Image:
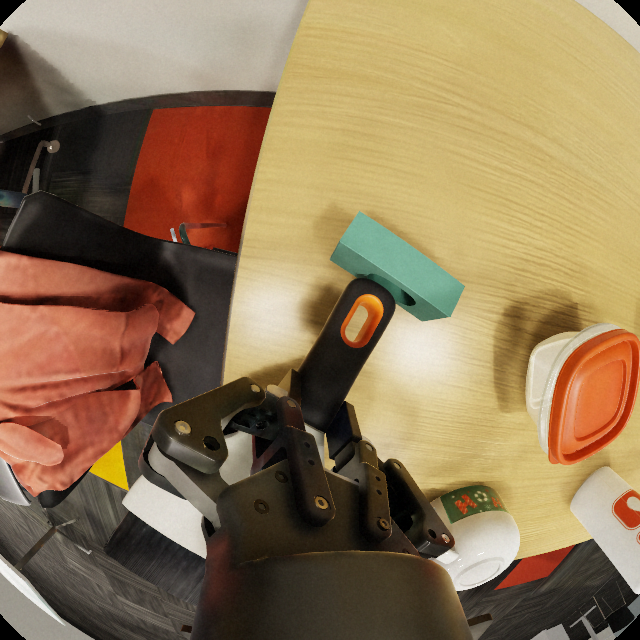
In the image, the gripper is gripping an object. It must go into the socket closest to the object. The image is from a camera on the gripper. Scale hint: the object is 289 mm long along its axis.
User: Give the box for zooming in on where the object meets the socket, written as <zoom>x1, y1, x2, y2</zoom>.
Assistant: <zoom>280, 230, 490, 440</zoom>
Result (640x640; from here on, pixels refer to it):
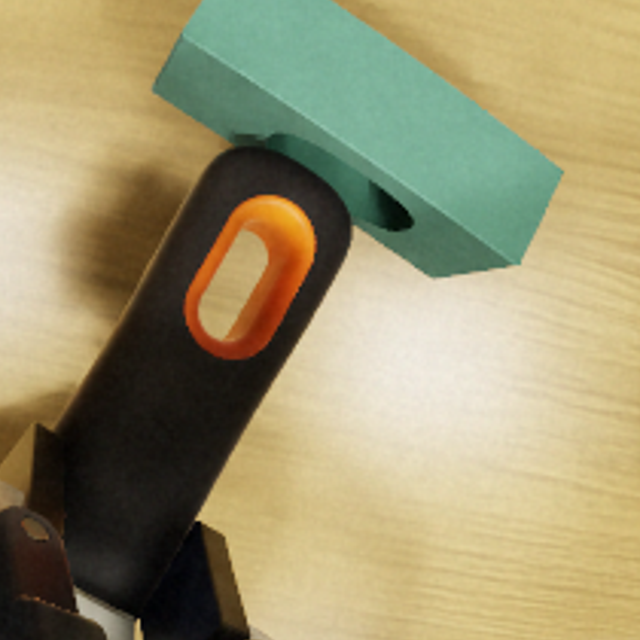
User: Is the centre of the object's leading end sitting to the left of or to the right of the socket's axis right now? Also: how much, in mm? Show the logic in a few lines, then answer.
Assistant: Leading end at (300, 172), socket at (339, 183)
Gap along the axis ≈ 1.8 mm
Pushed straight in, it lands at (303, 165)
Its miss has a component of 39.5 px left
Scale that way ≈ 4.46 px/mm
Offset = 39.5 / 4.46 = 8.9 mm
Answer: 8.9 mm left
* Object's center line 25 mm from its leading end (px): (244, 265)
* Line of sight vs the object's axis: 71°
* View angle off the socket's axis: 71°
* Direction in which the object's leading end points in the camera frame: [0.53, -0.84, 0.13]
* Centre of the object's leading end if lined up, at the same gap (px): (335, 190)
